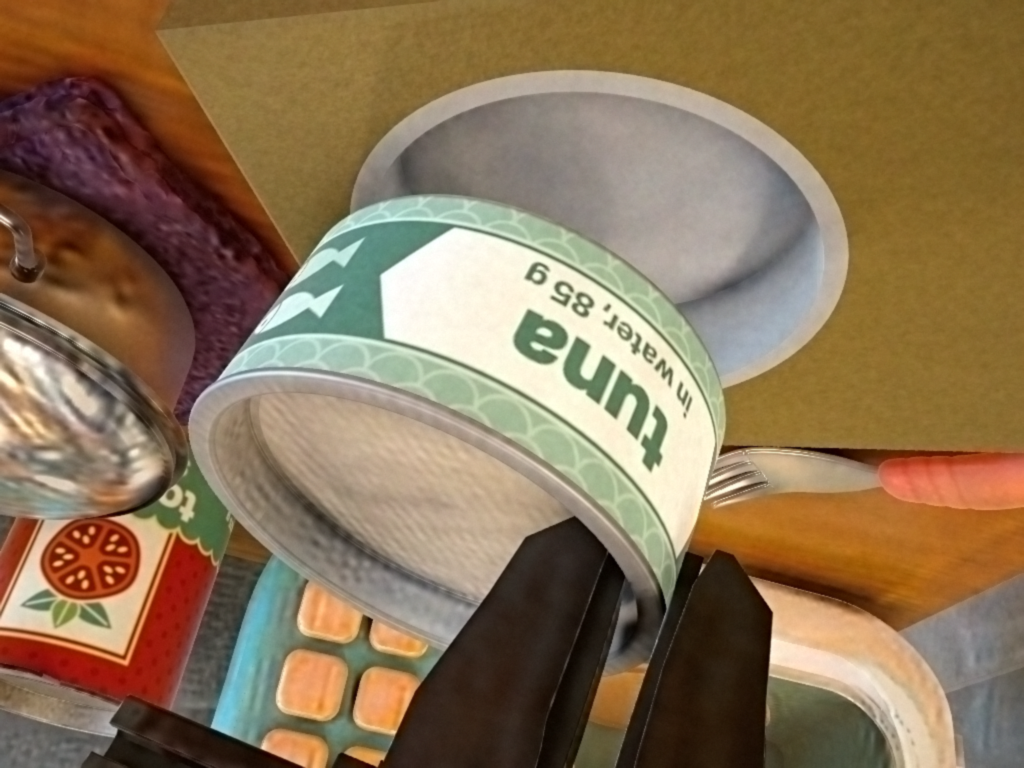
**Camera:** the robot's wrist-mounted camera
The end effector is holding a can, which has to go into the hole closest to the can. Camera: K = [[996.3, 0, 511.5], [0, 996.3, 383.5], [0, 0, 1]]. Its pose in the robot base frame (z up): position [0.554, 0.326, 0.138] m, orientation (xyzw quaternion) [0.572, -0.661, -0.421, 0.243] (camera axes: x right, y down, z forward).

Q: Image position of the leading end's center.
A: (509, 366)
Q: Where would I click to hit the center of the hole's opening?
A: (590, 269)
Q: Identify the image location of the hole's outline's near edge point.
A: (628, 95)
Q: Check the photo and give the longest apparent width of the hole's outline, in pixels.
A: 454
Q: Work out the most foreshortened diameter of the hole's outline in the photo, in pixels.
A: 296
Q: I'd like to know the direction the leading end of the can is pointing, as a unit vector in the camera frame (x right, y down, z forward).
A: [0.38, -0.74, 0.56]
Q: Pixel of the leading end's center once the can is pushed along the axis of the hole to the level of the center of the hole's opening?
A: (529, 268)
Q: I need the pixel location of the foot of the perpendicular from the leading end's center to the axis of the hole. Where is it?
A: (575, 369)
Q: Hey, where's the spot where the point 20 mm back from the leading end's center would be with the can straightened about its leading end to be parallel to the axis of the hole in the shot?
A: (485, 489)
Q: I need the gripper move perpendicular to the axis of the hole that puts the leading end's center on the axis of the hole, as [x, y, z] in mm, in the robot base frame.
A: [-0.6, -9.6, 0.0]
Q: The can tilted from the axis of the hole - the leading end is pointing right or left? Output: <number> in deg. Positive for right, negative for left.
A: 13.1
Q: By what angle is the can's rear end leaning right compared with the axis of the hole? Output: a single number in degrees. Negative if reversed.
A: -13.1
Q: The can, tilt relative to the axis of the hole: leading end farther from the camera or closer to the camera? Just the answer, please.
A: Farther
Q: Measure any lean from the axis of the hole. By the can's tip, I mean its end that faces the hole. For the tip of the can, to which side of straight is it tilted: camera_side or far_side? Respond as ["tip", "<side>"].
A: ["tip", "far_side"]
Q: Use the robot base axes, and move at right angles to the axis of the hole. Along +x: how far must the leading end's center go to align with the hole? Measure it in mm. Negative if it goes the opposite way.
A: -1
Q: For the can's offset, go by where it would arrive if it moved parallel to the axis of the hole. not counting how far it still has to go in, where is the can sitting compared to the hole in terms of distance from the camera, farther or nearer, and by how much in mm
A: farther, 2 mm
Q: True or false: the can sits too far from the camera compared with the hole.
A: True
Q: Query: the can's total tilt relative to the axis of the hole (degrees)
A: 13.5
